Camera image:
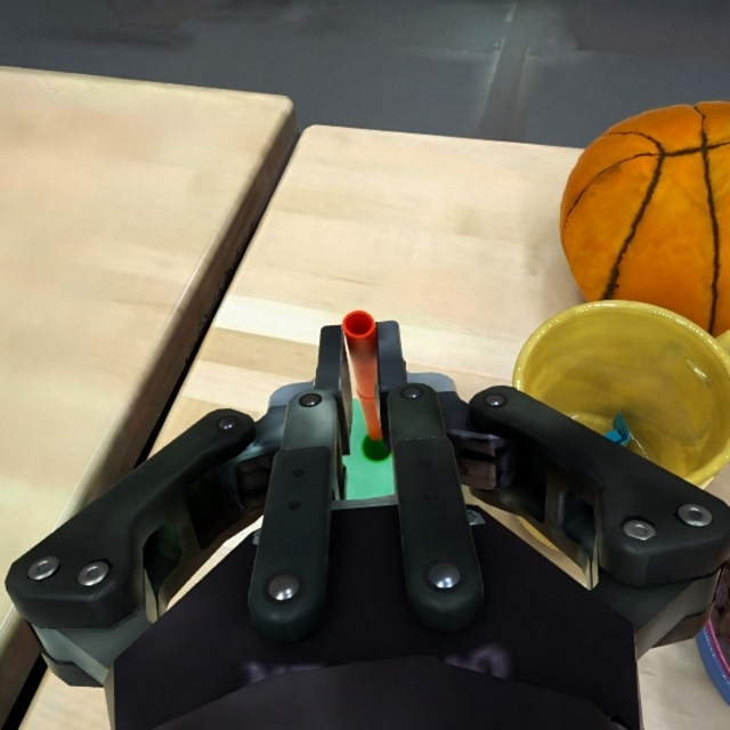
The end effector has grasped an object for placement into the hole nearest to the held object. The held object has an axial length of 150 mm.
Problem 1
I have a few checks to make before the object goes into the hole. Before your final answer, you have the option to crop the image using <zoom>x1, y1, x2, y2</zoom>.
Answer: <zoom>320, 380, 440, 500</zoom>
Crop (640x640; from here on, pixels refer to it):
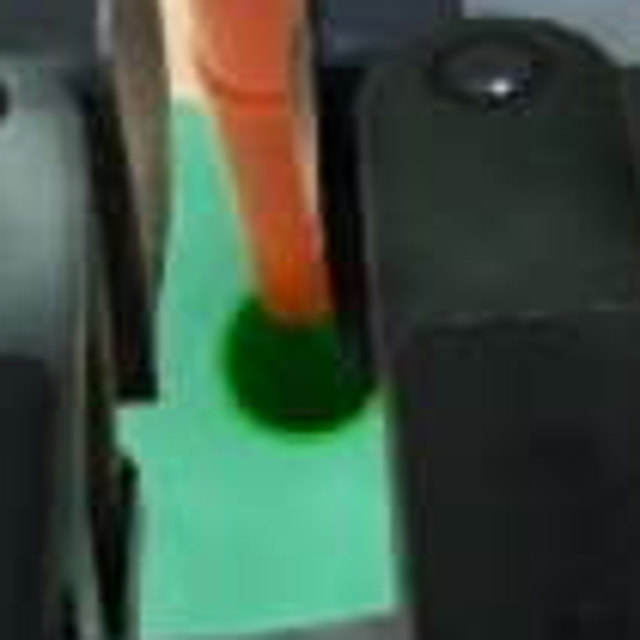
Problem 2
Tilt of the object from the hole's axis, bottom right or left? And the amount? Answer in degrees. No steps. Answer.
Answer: Left, 1°
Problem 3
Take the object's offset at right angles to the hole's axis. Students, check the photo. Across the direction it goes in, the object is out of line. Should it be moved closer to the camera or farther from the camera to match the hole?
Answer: Closer
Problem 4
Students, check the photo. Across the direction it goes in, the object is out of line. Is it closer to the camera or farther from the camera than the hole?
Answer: Farther
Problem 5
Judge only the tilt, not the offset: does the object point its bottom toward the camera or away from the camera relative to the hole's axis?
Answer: Away
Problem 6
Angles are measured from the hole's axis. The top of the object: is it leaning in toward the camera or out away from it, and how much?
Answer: In toward the camera, 15 degrees
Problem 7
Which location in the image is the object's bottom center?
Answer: (300, 269)
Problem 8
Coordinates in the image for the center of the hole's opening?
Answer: (306, 354)
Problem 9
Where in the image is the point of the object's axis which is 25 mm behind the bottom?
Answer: (290, 212)
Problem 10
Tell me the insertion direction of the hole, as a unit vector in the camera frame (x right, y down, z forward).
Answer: [0.12, 0.52, 0.84]
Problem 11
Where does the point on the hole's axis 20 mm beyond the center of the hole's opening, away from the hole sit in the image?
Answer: (283, 257)
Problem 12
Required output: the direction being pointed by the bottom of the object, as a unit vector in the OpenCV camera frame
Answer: [0.05, 0.29, 0.96]
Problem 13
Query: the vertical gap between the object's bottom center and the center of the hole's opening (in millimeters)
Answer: 2 mm
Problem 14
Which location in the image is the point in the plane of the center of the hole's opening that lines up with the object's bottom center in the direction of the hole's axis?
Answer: (302, 280)
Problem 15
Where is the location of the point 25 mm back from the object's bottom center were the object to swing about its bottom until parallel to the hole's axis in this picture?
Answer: (271, 142)
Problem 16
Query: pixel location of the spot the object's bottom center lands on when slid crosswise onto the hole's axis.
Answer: (304, 343)
